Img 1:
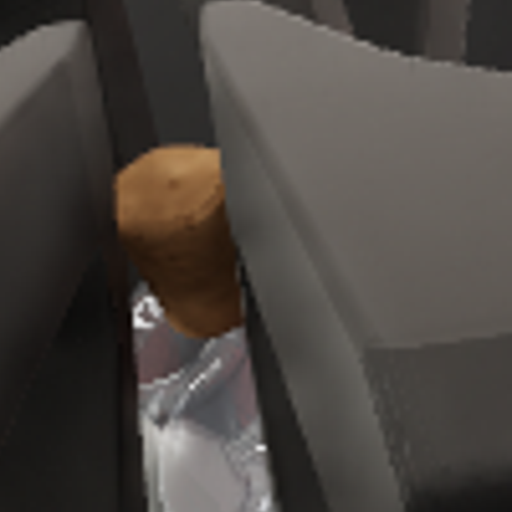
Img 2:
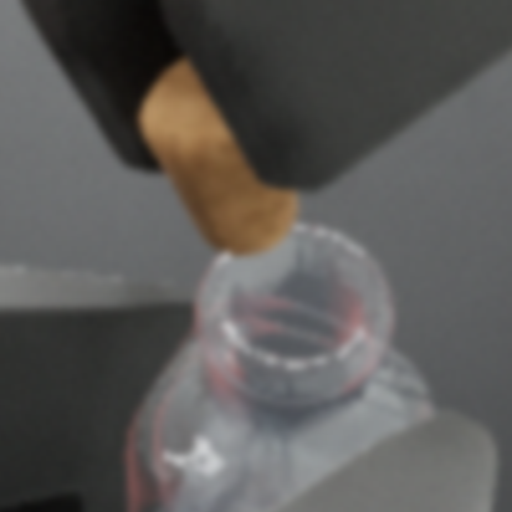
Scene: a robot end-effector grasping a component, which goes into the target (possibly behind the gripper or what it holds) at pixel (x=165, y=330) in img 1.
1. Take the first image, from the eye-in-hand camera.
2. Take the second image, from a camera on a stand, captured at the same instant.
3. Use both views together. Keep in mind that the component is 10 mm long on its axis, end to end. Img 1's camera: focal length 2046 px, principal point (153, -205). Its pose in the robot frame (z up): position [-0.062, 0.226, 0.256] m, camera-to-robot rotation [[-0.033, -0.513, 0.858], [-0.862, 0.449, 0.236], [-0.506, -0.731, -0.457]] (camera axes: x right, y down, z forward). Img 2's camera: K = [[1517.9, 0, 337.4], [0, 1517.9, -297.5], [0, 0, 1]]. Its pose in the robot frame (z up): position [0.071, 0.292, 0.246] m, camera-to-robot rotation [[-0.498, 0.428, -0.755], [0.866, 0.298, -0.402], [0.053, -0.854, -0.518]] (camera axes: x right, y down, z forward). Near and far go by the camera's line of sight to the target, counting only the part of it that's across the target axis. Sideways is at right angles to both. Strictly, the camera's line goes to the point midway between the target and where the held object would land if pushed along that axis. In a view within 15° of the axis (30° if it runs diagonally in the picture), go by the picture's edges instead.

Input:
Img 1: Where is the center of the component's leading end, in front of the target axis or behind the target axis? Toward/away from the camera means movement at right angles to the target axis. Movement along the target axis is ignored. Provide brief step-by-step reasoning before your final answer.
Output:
Img 1: lower end at (217, 313), target at (165, 330)
Img 2: lower end at (250, 225), target at (296, 297)
Let g be the gap along the axis, d the offset away from img 1's camera, and s the offset to the right in img 1
s ≈ 2.9 mm
In img 1 it looks -1.2 mm out along the axis: 0.78 g + 0.63 d - 0.01 s = -1.2
In img 2 it looks 3.5 mm out along the axis: 0.61 g - 0.79 d + 0.05 s = 3.5
Solving: g = 1.2 mm, d = -3.3 mm
=> in front

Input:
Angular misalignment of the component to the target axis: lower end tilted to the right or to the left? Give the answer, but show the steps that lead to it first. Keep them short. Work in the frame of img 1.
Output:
Lower end at (217, 313)
10 mm back along its center line: (164, 182)
If it were straight, that would be at (128, 202)
The difference has a component of 39.6 px to the right
At about 18.22 px/mm, that's 39.6 / 18.22 = 2.2 mm
Its tail end leans asin(2.2 / 10) = 13° that way, so its lower end points to the left
=> left

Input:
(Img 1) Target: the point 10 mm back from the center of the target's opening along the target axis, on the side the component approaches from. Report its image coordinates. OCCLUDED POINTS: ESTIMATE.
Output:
(76, 222)

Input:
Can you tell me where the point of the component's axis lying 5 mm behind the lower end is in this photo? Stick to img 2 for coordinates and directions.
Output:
(232, 157)

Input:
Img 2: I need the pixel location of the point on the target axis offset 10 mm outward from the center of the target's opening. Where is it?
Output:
(304, 164)

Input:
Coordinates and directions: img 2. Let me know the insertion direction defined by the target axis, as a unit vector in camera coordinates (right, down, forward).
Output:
[-0.05, 0.85, 0.52]

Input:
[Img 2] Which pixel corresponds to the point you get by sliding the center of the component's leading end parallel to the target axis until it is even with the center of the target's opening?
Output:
(249, 239)

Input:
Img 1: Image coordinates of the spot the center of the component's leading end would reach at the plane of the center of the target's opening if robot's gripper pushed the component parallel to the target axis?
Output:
(227, 325)
